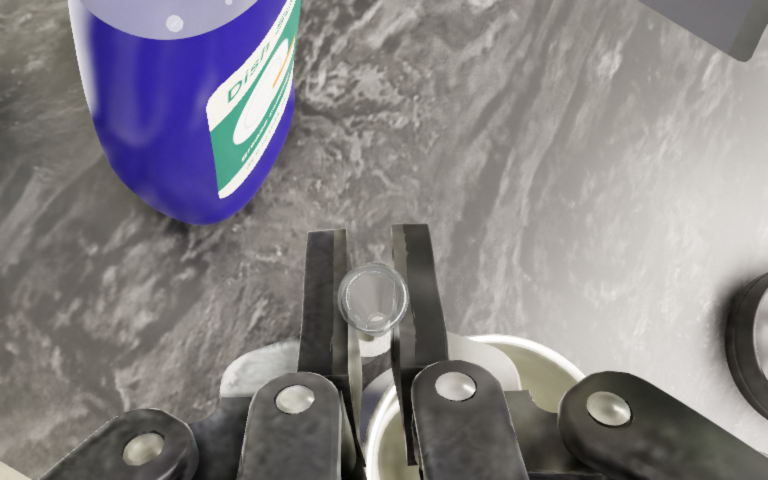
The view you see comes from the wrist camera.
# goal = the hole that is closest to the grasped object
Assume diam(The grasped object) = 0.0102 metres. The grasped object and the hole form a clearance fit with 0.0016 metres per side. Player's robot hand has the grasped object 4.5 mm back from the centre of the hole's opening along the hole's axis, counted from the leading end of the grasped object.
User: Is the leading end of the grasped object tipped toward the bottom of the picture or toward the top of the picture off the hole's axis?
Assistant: Up

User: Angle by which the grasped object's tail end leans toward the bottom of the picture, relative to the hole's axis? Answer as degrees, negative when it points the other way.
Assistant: 7

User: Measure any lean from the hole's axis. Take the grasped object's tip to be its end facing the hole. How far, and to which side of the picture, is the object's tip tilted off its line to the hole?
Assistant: 8° to the right

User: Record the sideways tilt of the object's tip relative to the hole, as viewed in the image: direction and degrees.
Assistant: Right, 8°
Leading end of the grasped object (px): (377, 324)
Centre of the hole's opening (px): (368, 325)
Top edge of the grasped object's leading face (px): (377, 312)
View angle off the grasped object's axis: 1 deg
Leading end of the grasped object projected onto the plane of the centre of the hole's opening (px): (376, 326)
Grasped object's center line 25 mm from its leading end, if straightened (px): (387, 315)
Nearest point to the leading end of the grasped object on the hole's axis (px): (369, 324)
